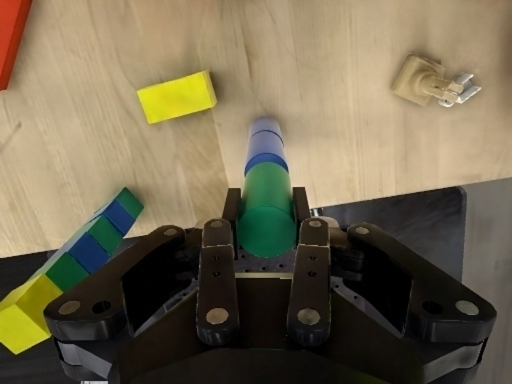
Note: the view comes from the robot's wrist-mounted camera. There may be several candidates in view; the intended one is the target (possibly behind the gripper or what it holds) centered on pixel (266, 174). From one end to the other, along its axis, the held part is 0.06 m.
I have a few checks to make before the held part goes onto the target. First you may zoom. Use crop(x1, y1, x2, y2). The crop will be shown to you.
crop(190, 120, 330, 260)
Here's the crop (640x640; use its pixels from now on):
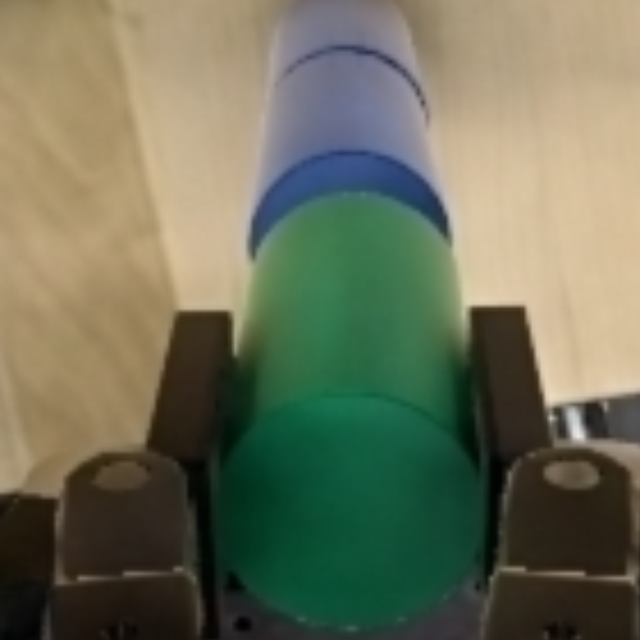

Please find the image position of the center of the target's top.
(350, 248)

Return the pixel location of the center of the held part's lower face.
(354, 290)

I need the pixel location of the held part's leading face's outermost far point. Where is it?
(359, 384)

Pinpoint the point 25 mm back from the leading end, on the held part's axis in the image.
(352, 370)

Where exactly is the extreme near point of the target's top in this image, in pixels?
(344, 149)

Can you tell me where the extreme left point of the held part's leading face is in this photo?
(249, 294)

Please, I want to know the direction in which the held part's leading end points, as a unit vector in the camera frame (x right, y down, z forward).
[0.04, -0.42, 0.91]

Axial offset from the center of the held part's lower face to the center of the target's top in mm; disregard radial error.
10.2 mm

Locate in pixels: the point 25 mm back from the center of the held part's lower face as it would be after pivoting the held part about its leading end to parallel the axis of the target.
(358, 364)

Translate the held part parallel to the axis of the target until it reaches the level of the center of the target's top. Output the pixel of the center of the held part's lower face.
(352, 264)

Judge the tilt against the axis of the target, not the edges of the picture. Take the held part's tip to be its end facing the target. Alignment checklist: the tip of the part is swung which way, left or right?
right

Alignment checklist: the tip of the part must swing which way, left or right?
left

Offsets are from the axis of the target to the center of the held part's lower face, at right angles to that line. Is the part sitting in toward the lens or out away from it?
out

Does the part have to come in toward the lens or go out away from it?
in

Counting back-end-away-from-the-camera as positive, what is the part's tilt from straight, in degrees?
2 degrees

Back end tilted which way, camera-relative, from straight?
Away from the camera.
